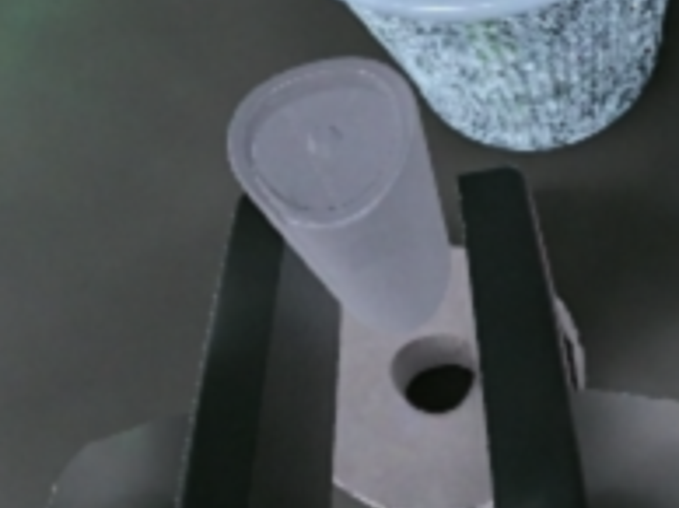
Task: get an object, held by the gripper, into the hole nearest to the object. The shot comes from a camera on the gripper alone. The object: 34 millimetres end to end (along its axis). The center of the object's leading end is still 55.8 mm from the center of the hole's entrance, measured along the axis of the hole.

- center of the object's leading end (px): [392, 273]
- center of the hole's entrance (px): [434, 372]
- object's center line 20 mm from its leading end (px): [358, 208]
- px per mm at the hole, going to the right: 5.0
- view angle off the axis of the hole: 19°
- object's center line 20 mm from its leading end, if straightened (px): [358, 182]
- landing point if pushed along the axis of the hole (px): [438, 394]
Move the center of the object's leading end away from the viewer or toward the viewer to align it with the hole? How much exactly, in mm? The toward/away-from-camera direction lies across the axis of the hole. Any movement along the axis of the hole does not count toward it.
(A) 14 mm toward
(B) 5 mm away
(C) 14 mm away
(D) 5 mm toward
B
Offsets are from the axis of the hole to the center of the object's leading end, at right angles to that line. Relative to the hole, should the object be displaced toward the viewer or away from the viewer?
Away from the viewer
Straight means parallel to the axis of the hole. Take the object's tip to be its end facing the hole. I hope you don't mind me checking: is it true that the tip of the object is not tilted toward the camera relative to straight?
Yes
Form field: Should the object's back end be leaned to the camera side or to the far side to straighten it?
The back end should be leaned 8° to the far side.
